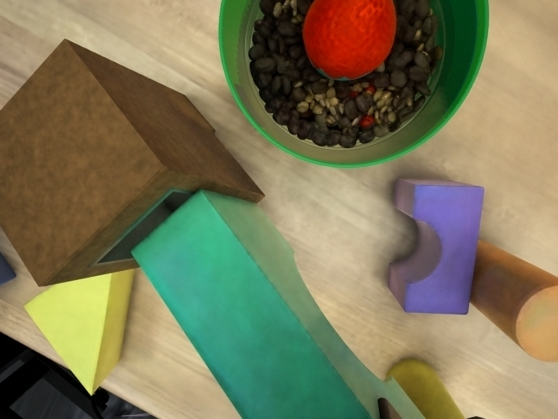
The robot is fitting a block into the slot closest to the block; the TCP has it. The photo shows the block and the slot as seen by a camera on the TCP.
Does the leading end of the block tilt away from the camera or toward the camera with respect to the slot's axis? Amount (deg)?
0 deg

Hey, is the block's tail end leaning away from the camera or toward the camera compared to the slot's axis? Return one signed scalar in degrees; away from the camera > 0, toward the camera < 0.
0

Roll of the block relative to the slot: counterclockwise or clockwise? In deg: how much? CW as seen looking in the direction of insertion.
clockwise, 1 deg

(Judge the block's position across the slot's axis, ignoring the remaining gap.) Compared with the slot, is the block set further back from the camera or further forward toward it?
Further back

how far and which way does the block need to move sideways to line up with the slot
7.7 mm left

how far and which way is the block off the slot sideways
7.7 mm right

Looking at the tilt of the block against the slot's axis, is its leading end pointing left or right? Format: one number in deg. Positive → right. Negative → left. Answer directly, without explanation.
1

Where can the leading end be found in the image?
(206, 221)

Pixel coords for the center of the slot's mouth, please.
(189, 226)

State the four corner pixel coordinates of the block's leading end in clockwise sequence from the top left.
(128, 250), (199, 187), (256, 202), (210, 242)

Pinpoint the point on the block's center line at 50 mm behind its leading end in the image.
(270, 307)

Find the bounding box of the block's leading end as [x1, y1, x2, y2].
[128, 187, 256, 250]

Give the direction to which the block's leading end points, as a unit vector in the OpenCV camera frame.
[-0.62, -0.77, 0.18]

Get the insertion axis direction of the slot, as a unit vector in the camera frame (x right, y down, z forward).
[-0.63, -0.76, 0.18]

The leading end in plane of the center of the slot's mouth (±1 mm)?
yes

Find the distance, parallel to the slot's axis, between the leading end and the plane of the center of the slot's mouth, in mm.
0.6 mm

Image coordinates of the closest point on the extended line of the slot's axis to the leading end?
(190, 227)

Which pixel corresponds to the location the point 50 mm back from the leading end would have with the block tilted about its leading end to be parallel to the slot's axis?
(271, 305)

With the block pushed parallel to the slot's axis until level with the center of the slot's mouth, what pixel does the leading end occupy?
(205, 220)
